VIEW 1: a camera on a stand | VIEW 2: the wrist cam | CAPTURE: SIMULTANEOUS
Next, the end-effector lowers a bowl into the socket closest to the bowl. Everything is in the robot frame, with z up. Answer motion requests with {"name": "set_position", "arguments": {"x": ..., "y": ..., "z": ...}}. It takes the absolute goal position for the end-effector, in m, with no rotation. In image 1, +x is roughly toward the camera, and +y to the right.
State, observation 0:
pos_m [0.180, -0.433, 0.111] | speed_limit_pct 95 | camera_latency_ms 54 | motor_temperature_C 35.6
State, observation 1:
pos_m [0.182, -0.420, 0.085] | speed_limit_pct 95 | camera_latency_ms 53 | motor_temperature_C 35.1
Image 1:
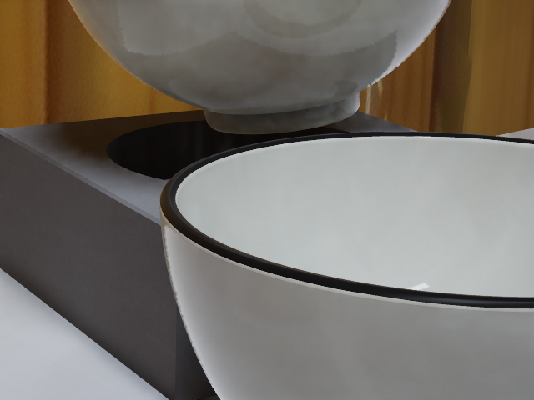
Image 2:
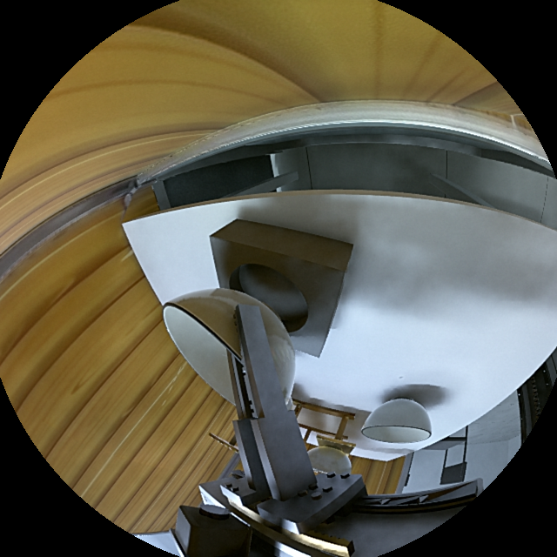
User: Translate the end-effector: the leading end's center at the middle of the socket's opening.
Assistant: {"name": "set_position", "arguments": {"x": 0.175, "y": -0.427, "z": 0.074}}
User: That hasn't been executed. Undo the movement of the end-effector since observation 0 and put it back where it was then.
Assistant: {"name": "set_position", "arguments": {"x": 0.180, "y": -0.433, "z": 0.111}}
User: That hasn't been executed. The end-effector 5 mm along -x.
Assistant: {"name": "set_position", "arguments": {"x": 0.177, "y": -0.420, "z": 0.085}}
